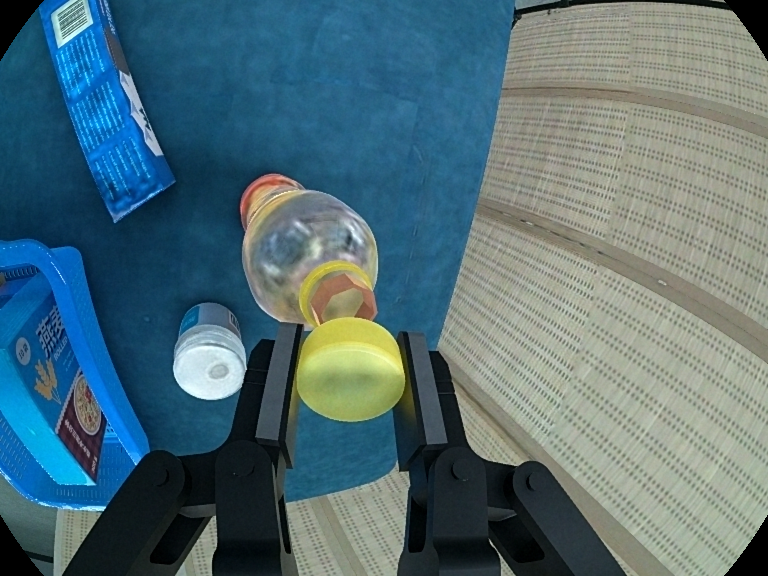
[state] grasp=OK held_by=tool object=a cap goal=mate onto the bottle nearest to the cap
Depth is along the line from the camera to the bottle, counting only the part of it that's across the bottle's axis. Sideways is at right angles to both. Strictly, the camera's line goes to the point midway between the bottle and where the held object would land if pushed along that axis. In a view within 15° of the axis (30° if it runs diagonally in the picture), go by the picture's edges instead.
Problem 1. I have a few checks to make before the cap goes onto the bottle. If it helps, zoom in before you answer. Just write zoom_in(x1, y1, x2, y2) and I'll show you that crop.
zoom_in(250, 230, 460, 440)
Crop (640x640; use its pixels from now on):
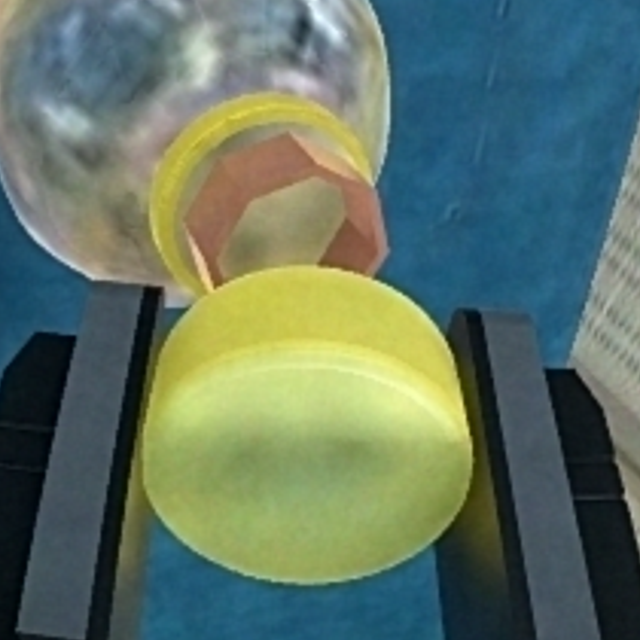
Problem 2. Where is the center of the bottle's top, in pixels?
(300, 255)
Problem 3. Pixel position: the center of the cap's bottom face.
(306, 387)
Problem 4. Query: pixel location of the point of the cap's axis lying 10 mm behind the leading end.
(306, 456)
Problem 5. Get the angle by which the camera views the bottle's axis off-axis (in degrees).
38°
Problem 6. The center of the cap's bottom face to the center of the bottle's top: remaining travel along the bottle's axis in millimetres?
23.4 mm
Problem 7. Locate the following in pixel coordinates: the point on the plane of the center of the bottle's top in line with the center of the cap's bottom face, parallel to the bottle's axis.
(232, 268)
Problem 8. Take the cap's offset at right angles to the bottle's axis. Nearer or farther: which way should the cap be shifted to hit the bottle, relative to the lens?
Farther
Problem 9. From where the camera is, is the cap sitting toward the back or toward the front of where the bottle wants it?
front
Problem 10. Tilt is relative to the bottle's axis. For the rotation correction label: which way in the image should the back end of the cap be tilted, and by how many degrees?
Right, 19°
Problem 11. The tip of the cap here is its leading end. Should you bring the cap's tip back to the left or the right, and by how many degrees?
The left, 19°
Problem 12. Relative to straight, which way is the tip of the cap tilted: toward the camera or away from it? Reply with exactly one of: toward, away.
away
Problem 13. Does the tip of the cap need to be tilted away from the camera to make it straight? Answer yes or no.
no
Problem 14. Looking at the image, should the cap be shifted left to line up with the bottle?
No
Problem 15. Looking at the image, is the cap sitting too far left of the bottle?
Yes
